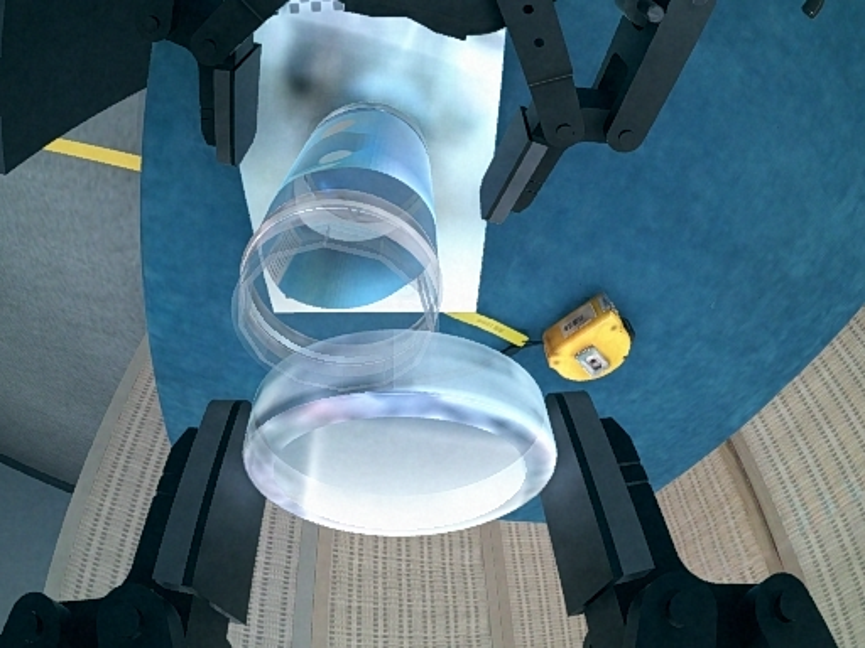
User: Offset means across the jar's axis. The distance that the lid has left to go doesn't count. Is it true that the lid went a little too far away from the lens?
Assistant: No
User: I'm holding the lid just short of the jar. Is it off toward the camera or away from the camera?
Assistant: It's off toward the camera.
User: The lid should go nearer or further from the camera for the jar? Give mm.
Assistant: Further, 5 mm.
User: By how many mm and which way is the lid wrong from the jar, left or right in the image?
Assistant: 16 mm right
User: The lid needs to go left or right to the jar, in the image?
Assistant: Left
